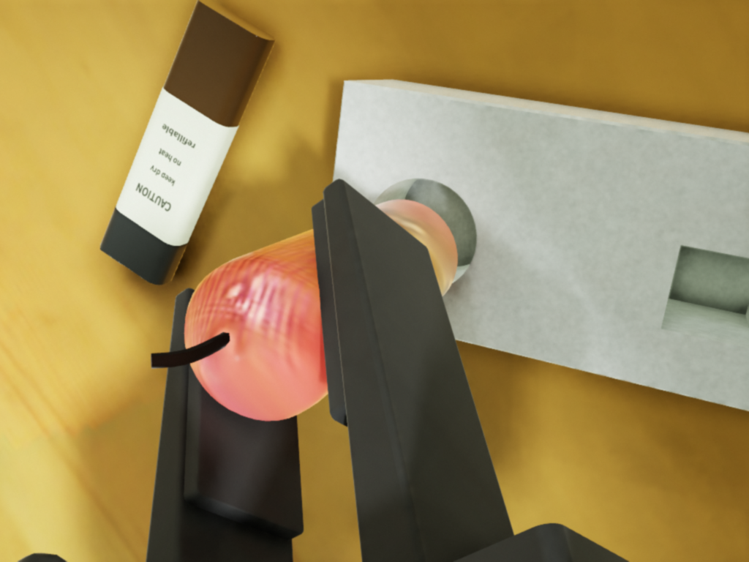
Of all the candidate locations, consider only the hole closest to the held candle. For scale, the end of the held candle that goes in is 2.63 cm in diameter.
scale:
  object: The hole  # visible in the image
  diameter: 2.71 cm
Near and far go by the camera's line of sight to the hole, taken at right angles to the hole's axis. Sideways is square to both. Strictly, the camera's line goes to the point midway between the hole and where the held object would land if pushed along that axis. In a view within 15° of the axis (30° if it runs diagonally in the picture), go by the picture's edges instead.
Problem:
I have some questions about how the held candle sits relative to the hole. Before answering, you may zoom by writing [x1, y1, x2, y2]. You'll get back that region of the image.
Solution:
[130, 70, 540, 480]
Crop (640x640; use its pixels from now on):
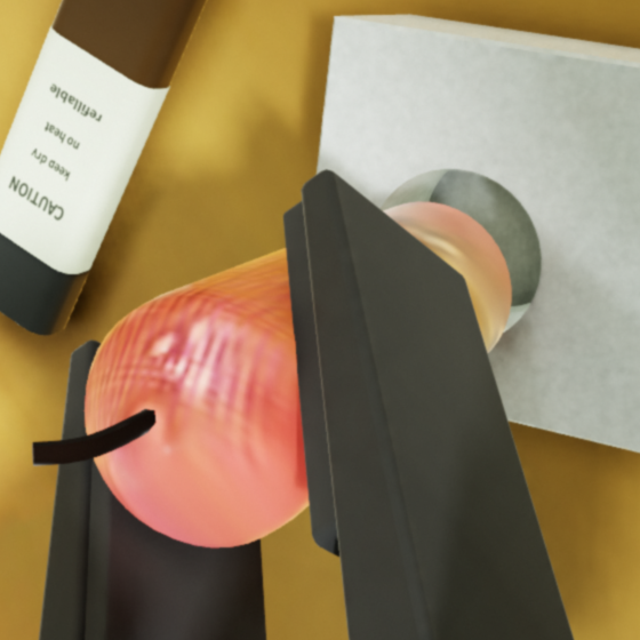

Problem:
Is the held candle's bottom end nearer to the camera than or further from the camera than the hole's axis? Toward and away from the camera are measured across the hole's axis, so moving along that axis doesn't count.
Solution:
further

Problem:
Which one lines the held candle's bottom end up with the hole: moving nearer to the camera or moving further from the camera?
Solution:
nearer
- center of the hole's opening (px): (452, 258)
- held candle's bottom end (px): (427, 288)
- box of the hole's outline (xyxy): [368, 169, 541, 344]
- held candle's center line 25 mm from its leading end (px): (364, 324)
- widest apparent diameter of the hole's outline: 180 px
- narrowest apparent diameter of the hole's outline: 168 px
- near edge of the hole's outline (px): (527, 212)
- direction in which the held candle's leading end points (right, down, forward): [0.36, -0.21, 0.91]
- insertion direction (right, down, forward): [0.35, -0.23, 0.91]
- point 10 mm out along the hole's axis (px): (432, 270)
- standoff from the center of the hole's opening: 6.1 mm
